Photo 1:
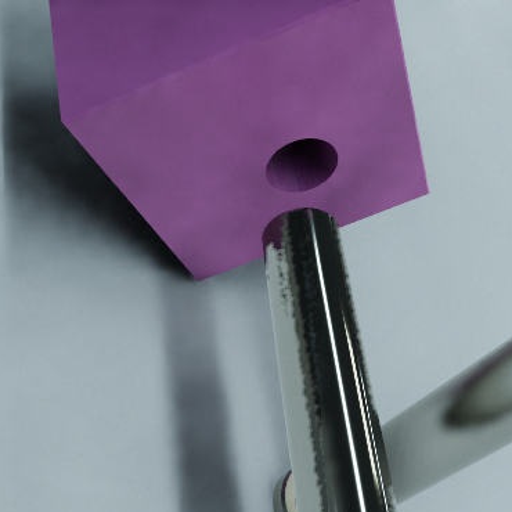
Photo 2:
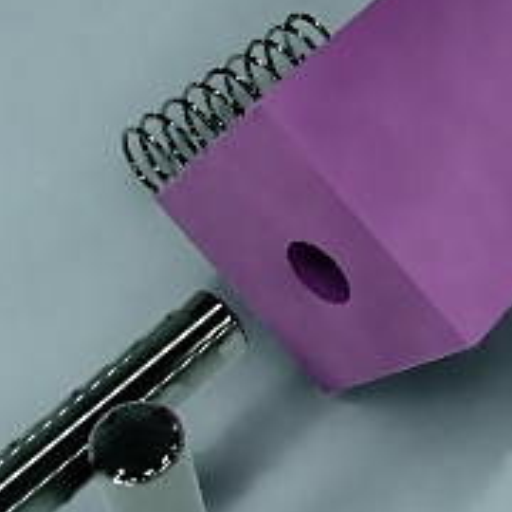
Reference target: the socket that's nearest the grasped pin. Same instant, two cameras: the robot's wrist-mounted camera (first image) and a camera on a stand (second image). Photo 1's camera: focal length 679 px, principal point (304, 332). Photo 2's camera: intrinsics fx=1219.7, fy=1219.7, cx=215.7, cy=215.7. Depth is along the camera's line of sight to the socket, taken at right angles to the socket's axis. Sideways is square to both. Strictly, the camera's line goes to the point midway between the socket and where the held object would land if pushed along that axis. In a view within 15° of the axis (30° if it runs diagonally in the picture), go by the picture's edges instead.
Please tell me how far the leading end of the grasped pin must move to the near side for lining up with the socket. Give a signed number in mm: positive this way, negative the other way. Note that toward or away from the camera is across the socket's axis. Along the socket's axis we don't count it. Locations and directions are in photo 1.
-4.6
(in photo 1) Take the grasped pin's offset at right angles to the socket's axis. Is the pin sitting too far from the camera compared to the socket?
No
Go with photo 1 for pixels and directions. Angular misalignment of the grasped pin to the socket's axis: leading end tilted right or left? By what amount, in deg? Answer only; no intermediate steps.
5.9° right
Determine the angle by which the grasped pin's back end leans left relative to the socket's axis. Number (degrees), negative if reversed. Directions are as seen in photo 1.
+5.9
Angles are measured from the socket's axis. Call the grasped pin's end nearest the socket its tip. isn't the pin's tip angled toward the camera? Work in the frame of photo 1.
no
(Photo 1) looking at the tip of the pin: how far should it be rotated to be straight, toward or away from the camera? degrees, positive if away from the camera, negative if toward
-2.6°
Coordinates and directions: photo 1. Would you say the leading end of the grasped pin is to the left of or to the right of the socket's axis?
Left
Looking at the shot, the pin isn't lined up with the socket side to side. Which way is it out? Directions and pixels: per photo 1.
Left
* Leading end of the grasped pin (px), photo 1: (300, 229)
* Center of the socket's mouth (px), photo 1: (302, 166)
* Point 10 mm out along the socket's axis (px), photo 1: (317, 212)
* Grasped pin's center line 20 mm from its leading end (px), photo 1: (319, 345)
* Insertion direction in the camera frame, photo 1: [-0.24, -0.85, 0.47]
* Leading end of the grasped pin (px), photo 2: (224, 317)
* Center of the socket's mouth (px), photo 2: (318, 272)
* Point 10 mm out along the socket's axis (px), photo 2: (276, 313)
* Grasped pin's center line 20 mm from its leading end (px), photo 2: (124, 401)
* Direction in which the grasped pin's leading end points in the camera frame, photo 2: [0.73, -0.58, 0.36]
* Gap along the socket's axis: 15.6 mm
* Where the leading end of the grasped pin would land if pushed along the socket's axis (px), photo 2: (289, 254)
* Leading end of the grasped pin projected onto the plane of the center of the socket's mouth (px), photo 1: (276, 154)
